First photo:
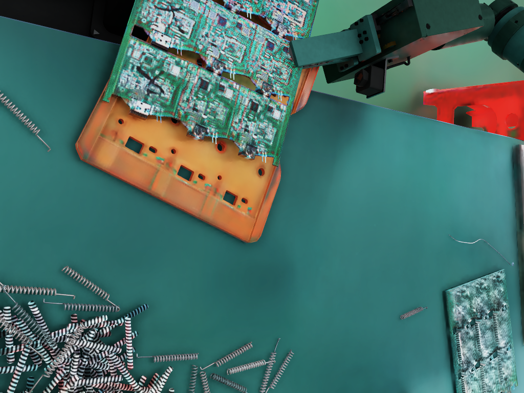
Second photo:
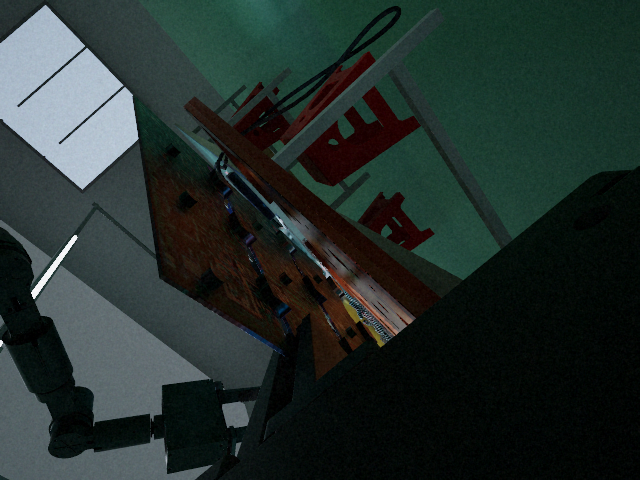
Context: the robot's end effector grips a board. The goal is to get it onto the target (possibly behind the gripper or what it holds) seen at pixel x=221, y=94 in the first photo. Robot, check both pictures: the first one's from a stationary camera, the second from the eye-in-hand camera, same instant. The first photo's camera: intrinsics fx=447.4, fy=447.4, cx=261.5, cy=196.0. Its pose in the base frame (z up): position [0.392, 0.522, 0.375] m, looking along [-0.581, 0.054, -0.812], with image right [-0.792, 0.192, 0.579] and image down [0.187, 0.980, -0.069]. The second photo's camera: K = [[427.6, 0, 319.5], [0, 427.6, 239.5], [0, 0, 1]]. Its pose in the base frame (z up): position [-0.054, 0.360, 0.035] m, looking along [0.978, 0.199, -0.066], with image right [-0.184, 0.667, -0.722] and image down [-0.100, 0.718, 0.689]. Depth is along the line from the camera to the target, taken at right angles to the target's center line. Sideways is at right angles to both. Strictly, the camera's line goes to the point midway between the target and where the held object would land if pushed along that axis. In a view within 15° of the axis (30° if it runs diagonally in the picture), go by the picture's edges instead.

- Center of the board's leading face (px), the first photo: [227, 54]
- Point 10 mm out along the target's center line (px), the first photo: [227, 91]
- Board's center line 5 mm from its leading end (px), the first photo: [229, 52]
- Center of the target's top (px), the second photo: [368, 295]
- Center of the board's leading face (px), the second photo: [304, 280]
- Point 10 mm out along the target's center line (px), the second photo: [354, 309]
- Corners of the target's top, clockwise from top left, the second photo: [202, 120], [441, 331], [511, 448], [346, 285]
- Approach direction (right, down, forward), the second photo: [0.72, -0.69, 0.07]
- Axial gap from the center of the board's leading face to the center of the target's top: 18.7 mm
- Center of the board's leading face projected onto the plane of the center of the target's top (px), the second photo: [330, 255]
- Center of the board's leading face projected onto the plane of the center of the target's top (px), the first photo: [217, 61]
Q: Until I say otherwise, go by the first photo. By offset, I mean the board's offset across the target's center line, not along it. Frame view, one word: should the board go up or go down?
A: down
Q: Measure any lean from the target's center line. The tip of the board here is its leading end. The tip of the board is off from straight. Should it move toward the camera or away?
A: toward
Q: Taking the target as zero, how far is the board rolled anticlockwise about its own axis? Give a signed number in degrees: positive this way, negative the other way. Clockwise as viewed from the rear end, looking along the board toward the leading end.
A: 8
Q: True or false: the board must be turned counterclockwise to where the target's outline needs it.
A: False
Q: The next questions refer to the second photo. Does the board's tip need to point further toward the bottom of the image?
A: No
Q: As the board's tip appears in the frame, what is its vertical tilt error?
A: Tip tilted down
